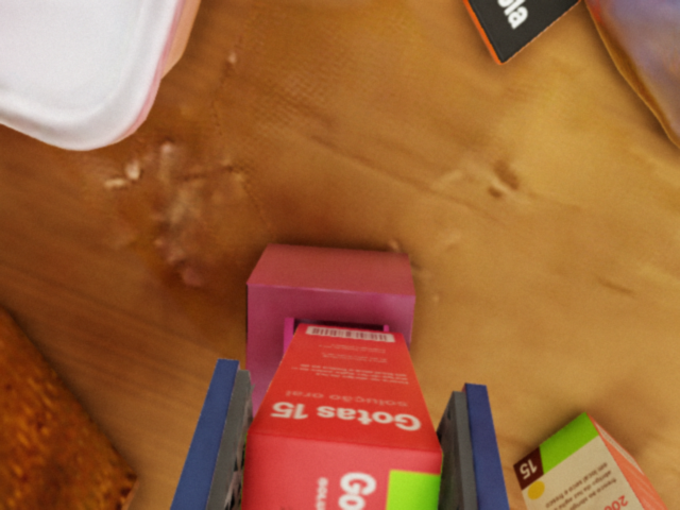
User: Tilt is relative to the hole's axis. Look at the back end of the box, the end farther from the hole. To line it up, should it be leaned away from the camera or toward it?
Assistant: Away
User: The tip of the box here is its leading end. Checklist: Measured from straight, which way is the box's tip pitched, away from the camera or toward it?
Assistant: The tip is pitched 13.7° away from the camera.
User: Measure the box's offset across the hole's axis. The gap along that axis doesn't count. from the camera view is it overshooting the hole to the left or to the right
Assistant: to the right
